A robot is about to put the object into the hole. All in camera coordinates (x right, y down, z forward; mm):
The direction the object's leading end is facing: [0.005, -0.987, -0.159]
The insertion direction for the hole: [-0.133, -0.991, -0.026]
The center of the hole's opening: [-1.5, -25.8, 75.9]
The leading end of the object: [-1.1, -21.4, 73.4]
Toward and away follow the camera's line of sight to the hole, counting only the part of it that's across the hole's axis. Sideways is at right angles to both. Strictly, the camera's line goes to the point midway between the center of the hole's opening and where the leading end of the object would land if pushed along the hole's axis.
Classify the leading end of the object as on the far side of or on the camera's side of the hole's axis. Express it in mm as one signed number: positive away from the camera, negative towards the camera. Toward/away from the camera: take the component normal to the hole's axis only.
-3

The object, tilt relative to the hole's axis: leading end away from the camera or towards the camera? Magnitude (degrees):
Towards, 7.5°

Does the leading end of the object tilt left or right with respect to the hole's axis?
Right
